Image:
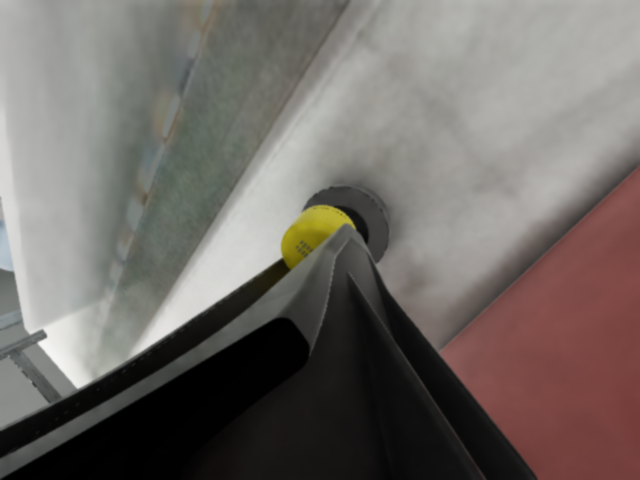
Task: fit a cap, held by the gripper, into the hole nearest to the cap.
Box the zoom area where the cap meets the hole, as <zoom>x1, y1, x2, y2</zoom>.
<zoom>280, 160, 410, 290</zoom>
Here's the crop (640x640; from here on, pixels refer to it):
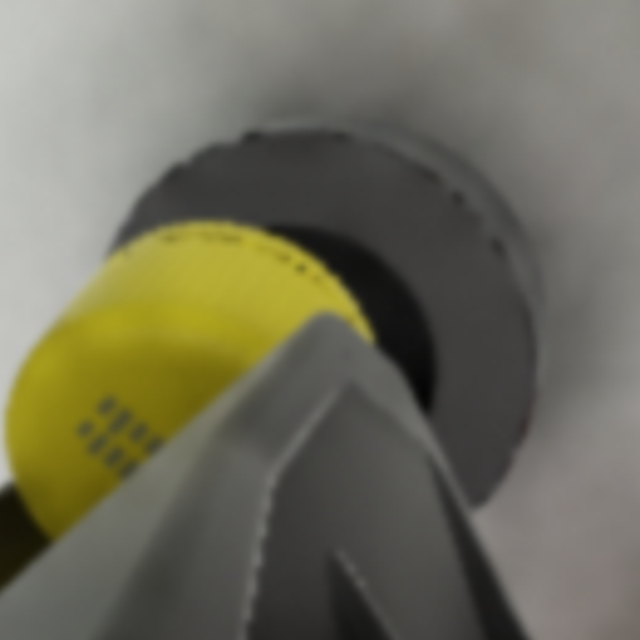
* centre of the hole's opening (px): [295, 364]
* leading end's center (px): [221, 370]
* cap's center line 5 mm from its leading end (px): [209, 394]
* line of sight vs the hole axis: 25°
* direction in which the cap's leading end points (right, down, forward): [0.27, -0.49, 0.83]
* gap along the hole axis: 25 mm
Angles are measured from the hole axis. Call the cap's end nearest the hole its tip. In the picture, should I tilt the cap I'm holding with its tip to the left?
No
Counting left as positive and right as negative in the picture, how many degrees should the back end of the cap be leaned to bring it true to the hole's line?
6°
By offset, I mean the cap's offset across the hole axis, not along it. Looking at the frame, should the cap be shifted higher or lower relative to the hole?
Lower
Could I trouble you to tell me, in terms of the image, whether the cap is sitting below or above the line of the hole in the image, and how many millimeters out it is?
Above, 7 mm
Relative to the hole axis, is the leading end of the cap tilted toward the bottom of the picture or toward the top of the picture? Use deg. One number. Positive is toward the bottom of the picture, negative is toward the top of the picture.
-10
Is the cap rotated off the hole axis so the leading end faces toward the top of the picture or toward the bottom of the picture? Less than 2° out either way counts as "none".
up
